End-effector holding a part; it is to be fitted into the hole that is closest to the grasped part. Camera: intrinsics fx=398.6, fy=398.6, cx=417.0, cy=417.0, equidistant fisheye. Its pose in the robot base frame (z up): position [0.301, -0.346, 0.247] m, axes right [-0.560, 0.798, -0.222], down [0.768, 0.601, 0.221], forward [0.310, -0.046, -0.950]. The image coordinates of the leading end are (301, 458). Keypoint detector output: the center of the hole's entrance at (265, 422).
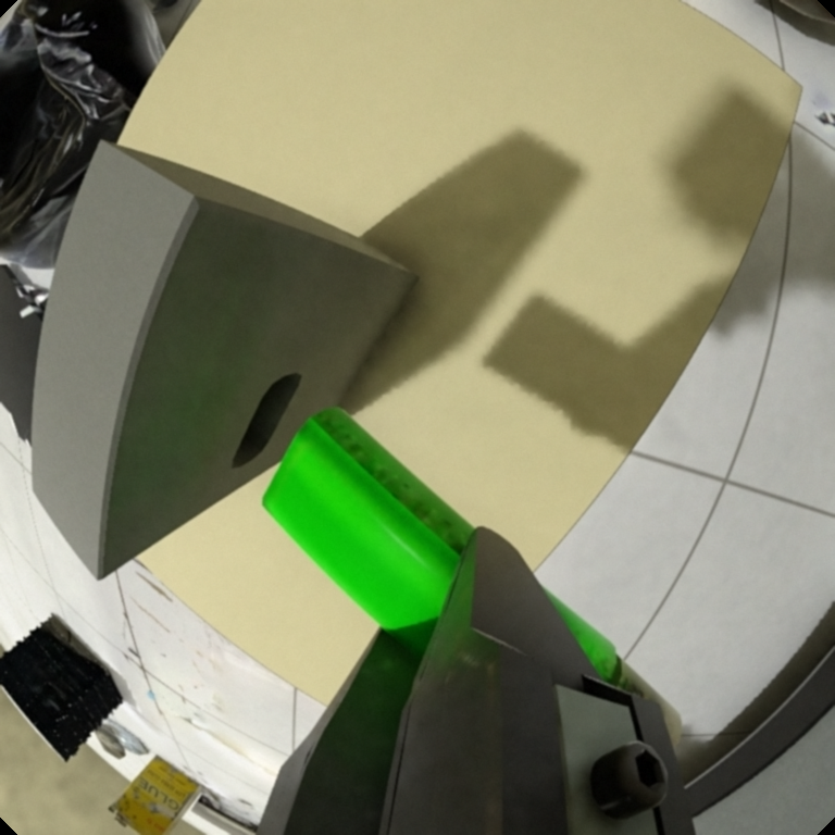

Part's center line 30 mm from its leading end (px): (428, 579)
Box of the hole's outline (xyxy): [231, 373, 301, 467]
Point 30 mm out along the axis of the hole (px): (375, 510)
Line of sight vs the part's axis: 69°
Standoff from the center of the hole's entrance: 14.2 mm
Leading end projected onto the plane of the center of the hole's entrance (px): (244, 410)
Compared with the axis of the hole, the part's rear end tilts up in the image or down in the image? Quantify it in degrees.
Down, 6°
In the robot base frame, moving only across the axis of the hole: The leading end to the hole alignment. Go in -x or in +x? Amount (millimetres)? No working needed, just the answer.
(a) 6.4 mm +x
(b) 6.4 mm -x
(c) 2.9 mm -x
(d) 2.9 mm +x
a
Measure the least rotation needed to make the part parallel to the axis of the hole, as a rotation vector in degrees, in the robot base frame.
[-10, 0, 0]
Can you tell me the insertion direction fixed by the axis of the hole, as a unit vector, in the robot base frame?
[0.00, -1.00, 0.00]
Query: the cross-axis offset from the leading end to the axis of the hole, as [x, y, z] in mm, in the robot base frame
[6.4, 0.0, -12.0]
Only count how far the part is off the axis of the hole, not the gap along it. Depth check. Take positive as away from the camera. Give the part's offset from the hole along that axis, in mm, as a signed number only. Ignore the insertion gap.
-13.5
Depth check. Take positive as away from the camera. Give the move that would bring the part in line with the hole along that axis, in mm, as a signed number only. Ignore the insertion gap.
+13.5
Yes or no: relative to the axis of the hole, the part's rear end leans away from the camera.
No
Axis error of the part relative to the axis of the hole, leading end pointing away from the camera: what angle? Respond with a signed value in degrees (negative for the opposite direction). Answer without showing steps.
9
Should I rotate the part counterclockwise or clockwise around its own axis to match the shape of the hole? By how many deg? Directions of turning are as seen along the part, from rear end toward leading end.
Clockwise, 1°
